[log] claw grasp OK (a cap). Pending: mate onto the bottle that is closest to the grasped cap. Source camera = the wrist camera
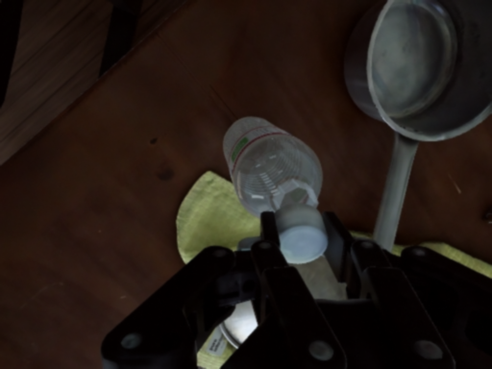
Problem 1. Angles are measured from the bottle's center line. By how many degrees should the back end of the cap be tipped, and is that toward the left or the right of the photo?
7°, toward the right.
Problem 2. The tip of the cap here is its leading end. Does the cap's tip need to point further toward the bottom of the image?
Yes
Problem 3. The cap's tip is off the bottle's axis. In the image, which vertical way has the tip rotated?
Up
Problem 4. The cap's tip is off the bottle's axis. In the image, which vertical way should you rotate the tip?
Down
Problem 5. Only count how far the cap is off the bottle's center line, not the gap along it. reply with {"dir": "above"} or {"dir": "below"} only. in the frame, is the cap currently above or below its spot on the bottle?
{"dir": "below"}
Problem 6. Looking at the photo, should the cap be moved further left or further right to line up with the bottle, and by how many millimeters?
Further right, 3.7 mm
